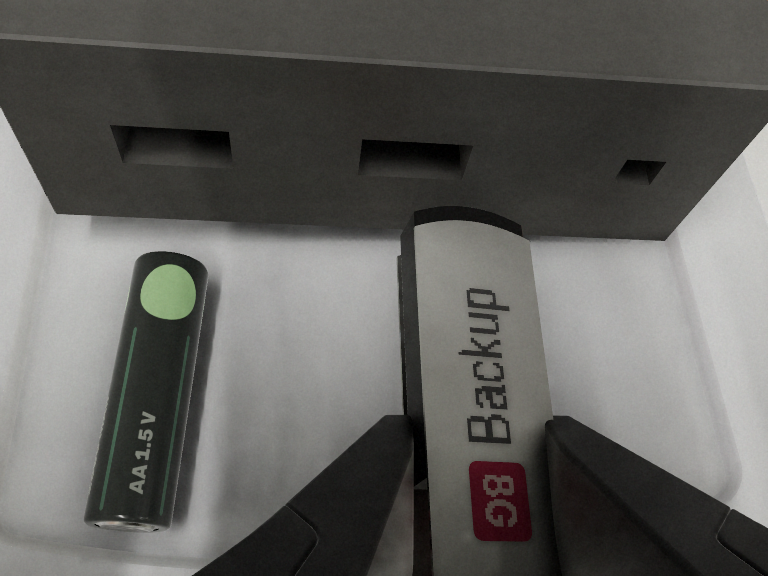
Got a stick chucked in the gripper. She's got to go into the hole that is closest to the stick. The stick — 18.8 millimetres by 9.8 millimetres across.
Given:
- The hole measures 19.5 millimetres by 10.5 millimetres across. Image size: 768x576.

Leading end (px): (459, 219)
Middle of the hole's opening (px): (414, 160)
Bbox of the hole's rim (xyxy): [357, 139, 473, 180]
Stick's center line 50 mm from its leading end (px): (487, 543)
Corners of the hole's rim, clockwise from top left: (362, 139), (473, 145), (461, 180), (357, 175)
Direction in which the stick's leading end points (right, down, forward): [-0.03, -0.89, 0.46]
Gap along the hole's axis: 16 mm
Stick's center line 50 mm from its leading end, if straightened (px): (482, 543)
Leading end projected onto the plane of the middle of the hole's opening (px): (453, 137)
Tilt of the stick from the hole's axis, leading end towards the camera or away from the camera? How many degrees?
Away, 0.3°
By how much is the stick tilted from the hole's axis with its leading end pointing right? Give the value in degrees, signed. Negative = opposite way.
-0.8
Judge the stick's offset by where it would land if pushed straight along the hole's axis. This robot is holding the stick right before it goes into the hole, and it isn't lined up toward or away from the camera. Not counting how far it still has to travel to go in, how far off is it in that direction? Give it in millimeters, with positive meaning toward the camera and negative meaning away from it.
+6 mm
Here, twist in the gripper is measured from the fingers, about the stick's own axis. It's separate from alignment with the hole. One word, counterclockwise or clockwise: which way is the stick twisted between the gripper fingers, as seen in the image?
clockwise
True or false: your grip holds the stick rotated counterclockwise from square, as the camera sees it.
False
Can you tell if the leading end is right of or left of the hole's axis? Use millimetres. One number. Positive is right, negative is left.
7
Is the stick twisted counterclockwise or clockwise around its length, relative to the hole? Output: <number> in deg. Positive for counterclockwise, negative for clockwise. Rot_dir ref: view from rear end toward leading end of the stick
-9.6
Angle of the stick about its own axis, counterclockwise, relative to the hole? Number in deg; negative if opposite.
-9.6
